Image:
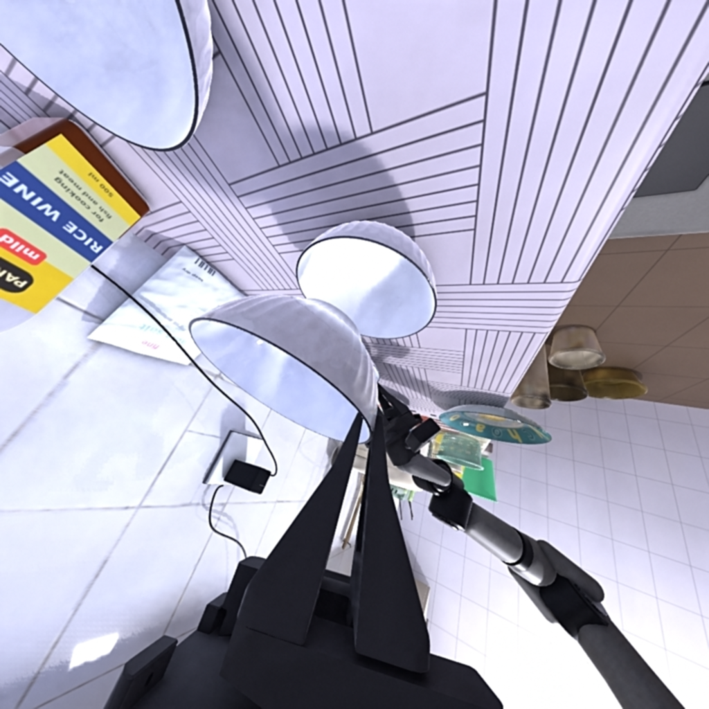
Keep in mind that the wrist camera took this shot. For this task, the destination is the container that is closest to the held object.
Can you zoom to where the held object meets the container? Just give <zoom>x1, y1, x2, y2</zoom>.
<zoom>160, 110, 560, 510</zoom>
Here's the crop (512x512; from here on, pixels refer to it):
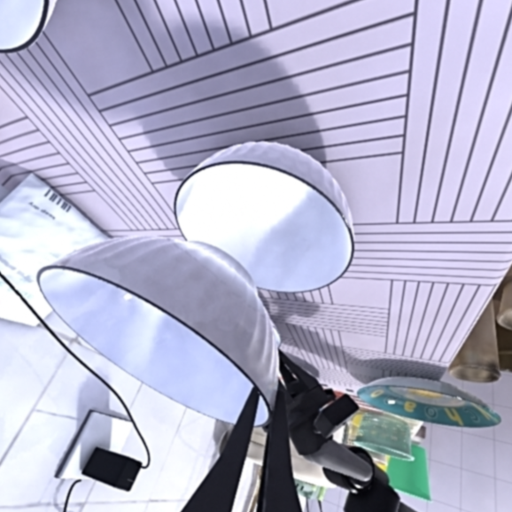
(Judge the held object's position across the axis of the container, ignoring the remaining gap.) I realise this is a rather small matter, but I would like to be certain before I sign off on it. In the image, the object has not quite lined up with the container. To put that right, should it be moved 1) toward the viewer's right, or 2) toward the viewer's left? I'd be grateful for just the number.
1
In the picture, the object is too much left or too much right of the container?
Too much left
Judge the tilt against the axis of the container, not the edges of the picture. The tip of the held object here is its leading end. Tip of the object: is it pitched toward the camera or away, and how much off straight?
Away, 7°
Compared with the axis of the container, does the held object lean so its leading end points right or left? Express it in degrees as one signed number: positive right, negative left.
10
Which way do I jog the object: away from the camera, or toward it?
away
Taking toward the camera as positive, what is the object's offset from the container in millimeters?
7.5 mm
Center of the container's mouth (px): (259, 243)
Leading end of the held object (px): (213, 280)
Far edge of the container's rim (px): (240, 281)
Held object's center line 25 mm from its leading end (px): (189, 314)
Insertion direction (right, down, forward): [0.31, -0.87, 0.39]
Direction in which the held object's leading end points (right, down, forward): [0.43, -0.74, 0.52]
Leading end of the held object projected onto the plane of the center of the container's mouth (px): (237, 226)
